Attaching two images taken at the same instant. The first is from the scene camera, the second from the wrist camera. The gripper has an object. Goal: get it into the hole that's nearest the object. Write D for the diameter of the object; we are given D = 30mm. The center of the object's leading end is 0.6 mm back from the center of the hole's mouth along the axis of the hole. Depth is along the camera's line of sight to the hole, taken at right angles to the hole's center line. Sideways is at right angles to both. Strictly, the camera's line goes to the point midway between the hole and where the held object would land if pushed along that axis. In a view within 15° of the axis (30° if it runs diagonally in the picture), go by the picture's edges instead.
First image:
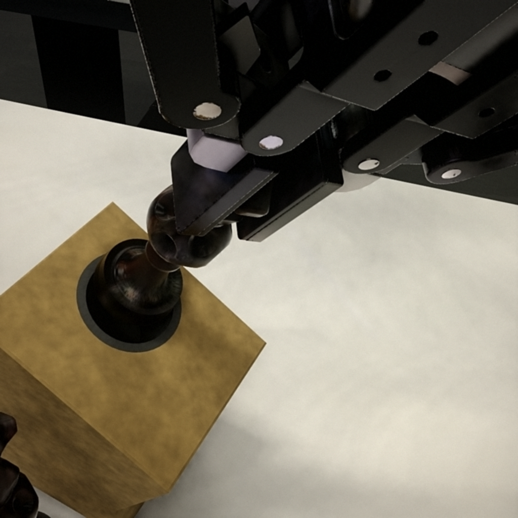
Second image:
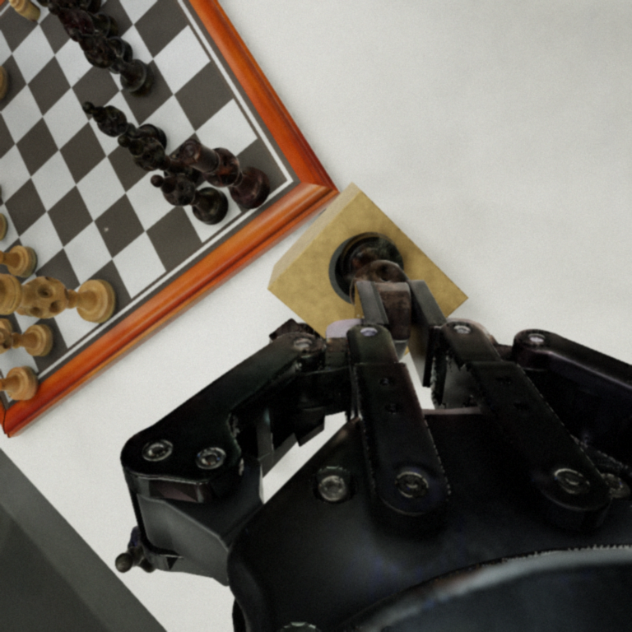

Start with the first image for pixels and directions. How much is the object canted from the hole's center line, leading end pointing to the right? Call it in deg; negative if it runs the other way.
0

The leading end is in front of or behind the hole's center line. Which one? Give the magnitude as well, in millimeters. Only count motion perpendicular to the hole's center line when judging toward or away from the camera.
4.8 mm behind

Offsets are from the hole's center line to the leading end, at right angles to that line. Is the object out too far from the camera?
Yes

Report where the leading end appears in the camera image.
(135, 286)

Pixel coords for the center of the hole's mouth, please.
(131, 300)

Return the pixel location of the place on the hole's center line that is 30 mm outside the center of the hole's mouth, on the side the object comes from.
(165, 262)

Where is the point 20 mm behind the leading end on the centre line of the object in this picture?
(157, 261)

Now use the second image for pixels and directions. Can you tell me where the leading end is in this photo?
(369, 261)

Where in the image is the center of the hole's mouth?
(366, 271)

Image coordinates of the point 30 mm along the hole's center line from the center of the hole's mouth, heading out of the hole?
(373, 288)

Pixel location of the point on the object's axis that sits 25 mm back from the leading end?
(376, 275)

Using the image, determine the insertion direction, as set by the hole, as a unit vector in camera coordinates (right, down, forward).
[-0.01, -0.35, 0.94]

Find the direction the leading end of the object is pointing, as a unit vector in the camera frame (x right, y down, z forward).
[-0.02, -0.35, 0.94]

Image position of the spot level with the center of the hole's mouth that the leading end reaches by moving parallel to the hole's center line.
(369, 261)

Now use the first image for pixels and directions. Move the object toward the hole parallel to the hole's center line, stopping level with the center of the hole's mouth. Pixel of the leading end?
(134, 286)
